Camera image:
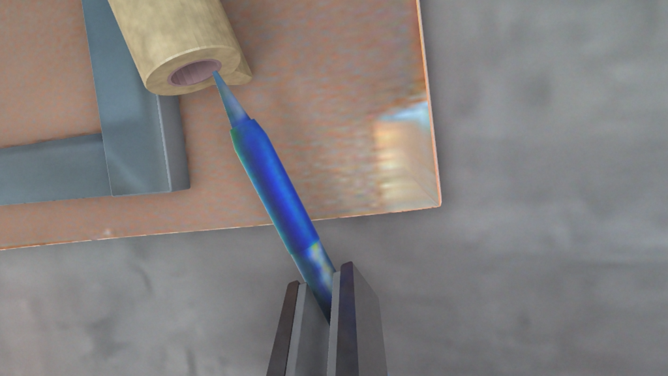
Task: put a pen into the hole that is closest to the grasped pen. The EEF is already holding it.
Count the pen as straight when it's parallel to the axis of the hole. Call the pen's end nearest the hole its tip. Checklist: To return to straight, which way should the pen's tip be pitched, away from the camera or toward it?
The tip should be pitched 7° away from the camera.

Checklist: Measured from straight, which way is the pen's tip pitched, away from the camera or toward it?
The tip is pitched 7° toward the camera.

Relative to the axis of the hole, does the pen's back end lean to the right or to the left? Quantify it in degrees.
4° right

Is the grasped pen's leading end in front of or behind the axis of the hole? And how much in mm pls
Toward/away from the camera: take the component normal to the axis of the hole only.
2 mm in front

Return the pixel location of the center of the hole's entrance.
(195, 73)

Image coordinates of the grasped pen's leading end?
(214, 71)

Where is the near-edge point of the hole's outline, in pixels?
(190, 63)

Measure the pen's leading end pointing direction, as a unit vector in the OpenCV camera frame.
[-0.44, -0.89, -0.12]

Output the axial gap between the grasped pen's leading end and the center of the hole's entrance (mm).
3

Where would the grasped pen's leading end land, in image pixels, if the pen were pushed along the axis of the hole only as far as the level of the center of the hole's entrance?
(211, 64)
